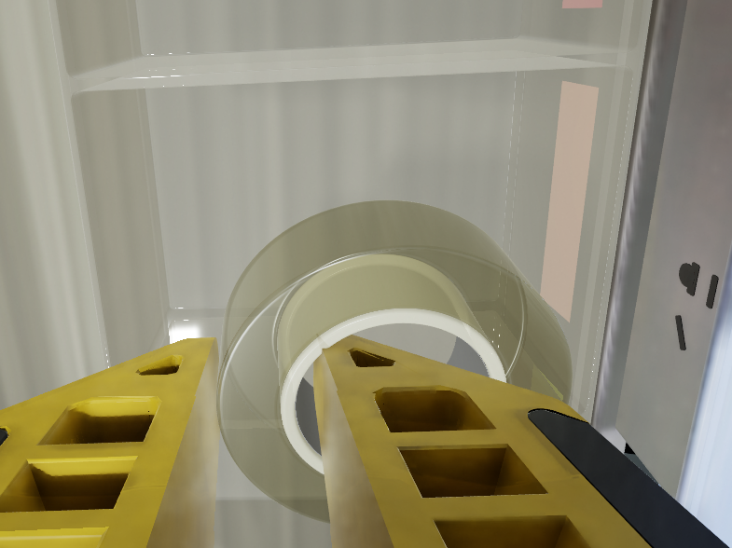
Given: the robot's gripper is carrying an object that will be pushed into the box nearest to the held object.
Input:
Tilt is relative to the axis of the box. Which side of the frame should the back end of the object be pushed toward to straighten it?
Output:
Left
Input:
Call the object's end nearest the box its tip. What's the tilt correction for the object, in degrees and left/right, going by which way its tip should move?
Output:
2° right
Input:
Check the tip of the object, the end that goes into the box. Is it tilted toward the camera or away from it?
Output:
Toward the camera
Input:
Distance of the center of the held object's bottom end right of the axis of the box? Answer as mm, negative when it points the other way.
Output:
1.8
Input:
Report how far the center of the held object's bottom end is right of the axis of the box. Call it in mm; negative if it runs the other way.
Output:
1.8
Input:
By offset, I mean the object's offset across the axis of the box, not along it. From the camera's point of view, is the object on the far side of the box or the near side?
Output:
The far side
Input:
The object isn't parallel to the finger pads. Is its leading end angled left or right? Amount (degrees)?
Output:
Unclear from this view: probably between 10° left and 46° right. I'd look again from closer, or from another side.
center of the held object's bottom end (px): [372, 338]
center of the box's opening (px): [345, 265]
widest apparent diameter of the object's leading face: 305 px
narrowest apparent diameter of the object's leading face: 250 px
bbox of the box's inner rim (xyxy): [67, 63, 636, 423]
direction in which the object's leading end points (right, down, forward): [-0.01, -0.40, 0.92]
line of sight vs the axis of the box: 24°
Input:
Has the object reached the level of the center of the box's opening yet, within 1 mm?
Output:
no
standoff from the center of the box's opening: 7.5 mm
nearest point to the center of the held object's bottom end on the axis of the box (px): [349, 282]
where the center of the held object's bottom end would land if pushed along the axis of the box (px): [367, 317]
